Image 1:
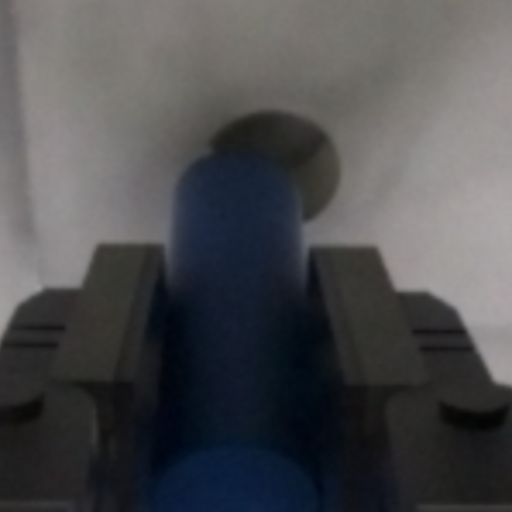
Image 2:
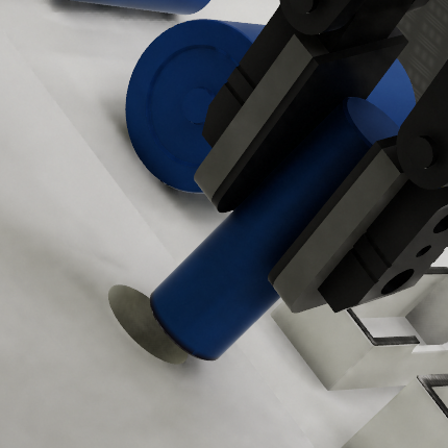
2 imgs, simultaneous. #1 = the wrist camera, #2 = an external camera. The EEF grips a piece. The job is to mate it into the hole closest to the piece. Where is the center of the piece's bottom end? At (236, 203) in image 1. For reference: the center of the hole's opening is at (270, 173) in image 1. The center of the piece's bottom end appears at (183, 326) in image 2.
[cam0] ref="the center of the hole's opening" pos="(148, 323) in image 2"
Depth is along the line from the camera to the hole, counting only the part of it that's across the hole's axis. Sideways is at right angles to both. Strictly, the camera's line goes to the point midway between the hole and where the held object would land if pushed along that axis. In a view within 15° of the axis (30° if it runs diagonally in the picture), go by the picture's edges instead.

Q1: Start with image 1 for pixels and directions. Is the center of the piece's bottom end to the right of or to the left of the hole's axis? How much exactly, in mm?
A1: left, 4.2 mm
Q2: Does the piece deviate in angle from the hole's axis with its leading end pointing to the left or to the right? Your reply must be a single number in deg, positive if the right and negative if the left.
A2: 0
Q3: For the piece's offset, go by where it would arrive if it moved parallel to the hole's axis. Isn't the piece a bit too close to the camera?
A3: No
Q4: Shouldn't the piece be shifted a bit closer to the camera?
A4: Yes
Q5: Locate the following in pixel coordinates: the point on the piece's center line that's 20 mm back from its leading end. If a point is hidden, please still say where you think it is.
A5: (236, 305)
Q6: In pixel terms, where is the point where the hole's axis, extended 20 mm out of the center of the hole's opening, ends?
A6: (275, 272)
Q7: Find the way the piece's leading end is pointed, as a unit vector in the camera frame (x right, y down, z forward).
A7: [0.03, -0.58, 0.82]
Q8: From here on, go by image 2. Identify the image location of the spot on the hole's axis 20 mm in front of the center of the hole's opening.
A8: (227, 244)
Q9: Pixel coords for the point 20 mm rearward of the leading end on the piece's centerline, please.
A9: (262, 248)
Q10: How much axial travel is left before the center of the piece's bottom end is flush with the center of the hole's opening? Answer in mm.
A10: 4.1 mm
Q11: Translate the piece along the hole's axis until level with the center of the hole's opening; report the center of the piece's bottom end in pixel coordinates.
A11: (167, 342)
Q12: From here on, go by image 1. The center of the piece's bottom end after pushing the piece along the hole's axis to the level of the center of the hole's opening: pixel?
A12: (236, 185)
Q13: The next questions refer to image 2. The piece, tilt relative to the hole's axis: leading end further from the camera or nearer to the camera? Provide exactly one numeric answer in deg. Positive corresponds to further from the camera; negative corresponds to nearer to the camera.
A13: 1
